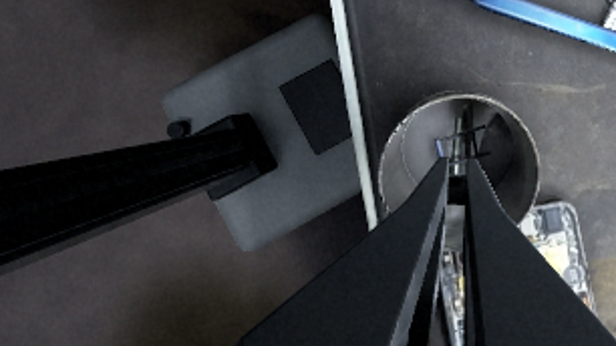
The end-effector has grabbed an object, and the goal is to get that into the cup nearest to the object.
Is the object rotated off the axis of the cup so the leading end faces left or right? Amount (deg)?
Can't tell exactly from this view: somewhere between 17.0 deg left and 17.0 deg right. I'd look again from closer, or from another side.
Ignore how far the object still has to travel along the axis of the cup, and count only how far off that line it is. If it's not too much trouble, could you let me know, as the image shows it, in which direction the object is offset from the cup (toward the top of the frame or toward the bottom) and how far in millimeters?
Toward the bottom of the frame, 3.3 mm
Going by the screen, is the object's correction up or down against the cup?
The correction is up on the screen.
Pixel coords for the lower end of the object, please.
(456, 187)
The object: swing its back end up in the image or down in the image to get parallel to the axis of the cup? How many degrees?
Hard to tell from this view: somewhere between 17.0 deg up and 17.0 deg down. I'd look again from closer, or from another side.
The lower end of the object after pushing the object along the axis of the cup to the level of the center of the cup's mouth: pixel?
(456, 182)
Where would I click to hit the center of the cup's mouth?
(460, 173)
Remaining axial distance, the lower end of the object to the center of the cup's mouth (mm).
Can't tell exactly from nearly end-on: roughly 0 to 13 mm. A look from the side would help.
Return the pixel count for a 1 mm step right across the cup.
2.8
